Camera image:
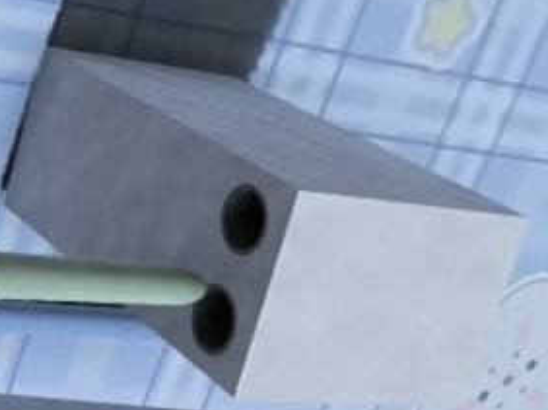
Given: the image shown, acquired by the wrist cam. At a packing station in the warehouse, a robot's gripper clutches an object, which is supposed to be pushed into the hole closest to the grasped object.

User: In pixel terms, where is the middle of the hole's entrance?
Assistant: x=213, y=319
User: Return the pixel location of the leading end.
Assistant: x=202, y=287
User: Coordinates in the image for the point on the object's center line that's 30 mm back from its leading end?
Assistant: x=68, y=279
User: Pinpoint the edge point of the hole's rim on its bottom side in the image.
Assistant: x=212, y=350
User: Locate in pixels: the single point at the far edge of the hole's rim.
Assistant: x=194, y=317
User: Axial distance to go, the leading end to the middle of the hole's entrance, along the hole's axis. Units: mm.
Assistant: 2 mm
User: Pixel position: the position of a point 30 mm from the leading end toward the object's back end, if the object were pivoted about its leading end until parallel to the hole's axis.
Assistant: x=23, y=274
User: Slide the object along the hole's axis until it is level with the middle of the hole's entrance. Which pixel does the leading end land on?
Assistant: x=214, y=288
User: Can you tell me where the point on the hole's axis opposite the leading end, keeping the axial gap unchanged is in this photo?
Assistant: x=202, y=318
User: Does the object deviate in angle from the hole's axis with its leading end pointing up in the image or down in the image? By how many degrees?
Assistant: Up, 1 degree
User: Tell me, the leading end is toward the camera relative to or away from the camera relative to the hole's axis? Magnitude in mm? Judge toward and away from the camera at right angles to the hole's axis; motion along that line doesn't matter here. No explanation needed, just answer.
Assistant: 0 mm
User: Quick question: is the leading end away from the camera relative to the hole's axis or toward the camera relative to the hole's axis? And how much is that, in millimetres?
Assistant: 0 mm
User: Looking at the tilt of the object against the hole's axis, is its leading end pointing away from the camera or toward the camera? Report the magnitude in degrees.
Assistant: Away, 17 degrees
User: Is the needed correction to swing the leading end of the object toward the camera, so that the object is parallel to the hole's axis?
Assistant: Yes
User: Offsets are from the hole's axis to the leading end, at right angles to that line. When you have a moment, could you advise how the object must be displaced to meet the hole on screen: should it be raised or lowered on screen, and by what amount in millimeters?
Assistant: Lowered, 4 mm
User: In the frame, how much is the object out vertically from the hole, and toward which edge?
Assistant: 4 mm, toward the top edge
